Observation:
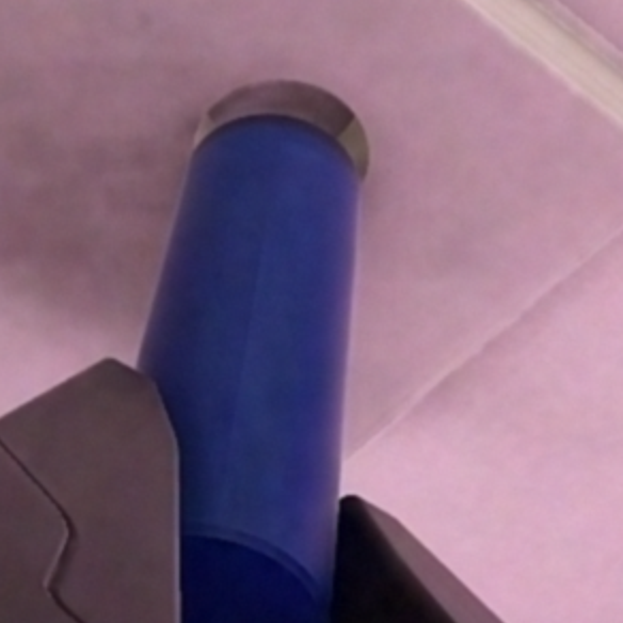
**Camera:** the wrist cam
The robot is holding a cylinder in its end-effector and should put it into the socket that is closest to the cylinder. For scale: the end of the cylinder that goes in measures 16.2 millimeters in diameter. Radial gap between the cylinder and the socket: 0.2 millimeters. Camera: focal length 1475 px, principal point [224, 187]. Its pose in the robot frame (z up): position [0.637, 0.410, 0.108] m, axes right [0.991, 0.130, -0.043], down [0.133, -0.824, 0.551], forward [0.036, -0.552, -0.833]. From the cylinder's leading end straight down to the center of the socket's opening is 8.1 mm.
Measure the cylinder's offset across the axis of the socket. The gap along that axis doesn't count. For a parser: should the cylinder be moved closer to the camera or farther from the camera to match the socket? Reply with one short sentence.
It should be moved farther from the camera.

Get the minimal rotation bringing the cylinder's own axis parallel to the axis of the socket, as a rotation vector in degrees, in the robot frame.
[-1, 4, 0]

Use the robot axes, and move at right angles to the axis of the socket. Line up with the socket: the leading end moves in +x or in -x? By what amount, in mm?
+x, 1 mm

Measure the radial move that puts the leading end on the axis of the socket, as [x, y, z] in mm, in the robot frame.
[0.9, -1.8, 0.0]

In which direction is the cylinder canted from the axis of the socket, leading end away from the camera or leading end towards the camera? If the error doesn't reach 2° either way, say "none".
none

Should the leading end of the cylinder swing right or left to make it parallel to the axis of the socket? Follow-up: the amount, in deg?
left, 4°

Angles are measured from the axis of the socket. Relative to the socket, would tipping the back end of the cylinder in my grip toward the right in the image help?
Yes

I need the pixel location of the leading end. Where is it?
[272, 187]

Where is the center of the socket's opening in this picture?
[280, 157]

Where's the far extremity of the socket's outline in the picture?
[278, 229]

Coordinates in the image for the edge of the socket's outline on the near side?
[282, 81]

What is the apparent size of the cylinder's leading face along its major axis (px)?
177 px

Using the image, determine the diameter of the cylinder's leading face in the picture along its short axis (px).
146 px

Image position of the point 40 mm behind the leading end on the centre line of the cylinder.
[221, 508]

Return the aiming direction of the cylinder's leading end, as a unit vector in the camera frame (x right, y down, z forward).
[0.12, -0.55, 0.82]

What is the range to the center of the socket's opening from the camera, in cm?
14.2 cm

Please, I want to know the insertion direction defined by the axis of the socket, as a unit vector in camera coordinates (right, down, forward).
[0.04, -0.55, 0.83]

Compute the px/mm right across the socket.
10.4

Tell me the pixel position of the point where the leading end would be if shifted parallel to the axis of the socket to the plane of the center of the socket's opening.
[274, 140]

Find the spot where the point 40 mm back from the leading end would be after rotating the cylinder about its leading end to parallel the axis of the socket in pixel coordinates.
[263, 508]

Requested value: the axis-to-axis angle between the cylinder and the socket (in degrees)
4°
